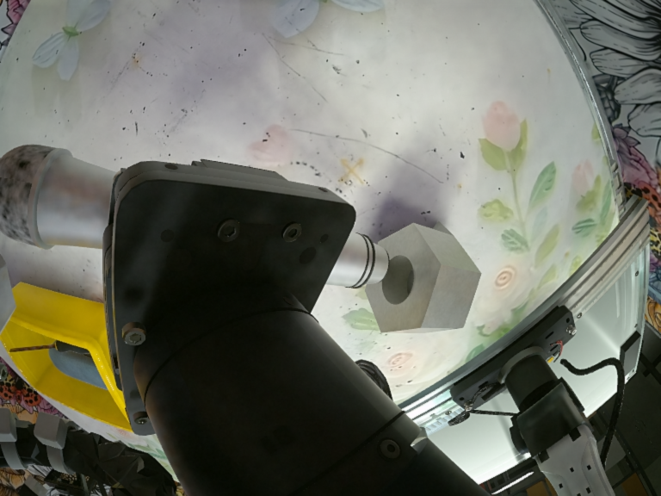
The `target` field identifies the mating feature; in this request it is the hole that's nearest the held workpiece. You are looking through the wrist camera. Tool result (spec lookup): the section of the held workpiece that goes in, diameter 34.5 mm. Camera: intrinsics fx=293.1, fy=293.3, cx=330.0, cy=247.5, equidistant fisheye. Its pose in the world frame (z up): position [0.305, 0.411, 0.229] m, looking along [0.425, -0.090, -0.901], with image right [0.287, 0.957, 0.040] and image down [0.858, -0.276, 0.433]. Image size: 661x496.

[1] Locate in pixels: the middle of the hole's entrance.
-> (396, 279)

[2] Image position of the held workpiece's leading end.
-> (377, 265)

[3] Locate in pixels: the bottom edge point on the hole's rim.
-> (392, 304)

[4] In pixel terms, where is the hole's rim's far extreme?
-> (382, 276)

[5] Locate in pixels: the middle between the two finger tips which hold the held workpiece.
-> (158, 205)

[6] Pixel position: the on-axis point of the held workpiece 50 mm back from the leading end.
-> (310, 251)

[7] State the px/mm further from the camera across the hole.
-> 0.9

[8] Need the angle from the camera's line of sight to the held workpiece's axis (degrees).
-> 52°

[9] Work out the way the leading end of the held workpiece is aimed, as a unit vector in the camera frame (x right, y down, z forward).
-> [0.86, 0.18, 0.48]

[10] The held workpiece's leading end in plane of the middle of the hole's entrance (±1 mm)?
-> no

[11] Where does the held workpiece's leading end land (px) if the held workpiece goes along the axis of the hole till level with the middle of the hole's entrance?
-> (401, 269)

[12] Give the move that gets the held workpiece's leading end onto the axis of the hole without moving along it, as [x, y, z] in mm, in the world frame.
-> [6.6, -4.6, 1.2]

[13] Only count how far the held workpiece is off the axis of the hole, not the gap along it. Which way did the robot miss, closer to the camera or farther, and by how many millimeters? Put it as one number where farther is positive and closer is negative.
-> -3 mm

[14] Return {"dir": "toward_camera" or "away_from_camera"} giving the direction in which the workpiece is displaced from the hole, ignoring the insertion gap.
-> {"dir": "toward_camera"}

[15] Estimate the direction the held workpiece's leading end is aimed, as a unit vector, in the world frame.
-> [0.61, 0.73, -0.32]

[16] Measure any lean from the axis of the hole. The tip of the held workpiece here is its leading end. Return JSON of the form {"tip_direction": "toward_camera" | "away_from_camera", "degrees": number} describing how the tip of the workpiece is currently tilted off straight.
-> {"tip_direction": "away_from_camera", "degrees": 3}

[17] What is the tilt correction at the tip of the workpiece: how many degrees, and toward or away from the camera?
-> 3° toward the camera

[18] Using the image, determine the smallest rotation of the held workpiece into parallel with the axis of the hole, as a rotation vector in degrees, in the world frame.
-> [2, -1, 2]
